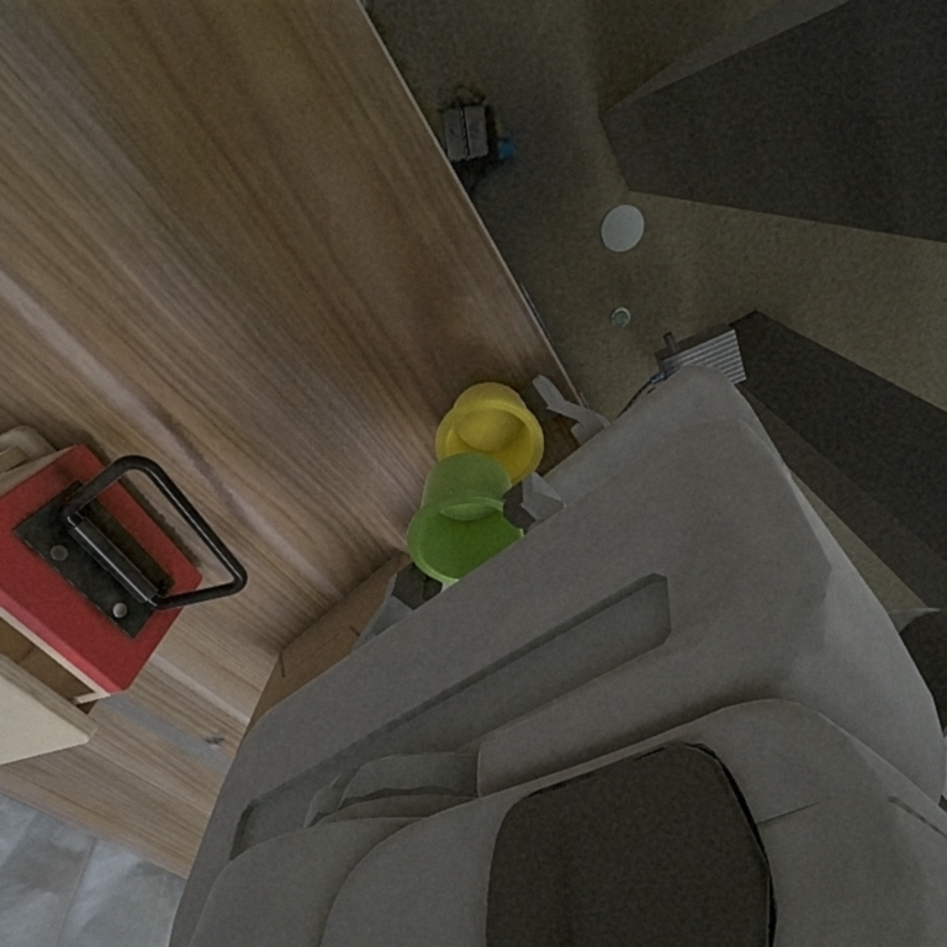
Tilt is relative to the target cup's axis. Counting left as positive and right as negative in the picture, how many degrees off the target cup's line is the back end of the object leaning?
-3°

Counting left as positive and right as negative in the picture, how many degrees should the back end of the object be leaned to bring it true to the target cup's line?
3°

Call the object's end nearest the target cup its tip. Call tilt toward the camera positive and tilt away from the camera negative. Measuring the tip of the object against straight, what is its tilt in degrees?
+4°

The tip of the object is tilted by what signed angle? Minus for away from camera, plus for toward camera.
+4°

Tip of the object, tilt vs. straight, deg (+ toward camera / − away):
4°

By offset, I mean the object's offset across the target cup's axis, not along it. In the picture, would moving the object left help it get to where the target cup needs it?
No

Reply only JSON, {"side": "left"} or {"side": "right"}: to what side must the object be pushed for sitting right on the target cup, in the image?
{"side": "right"}

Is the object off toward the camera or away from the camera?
away from the camera
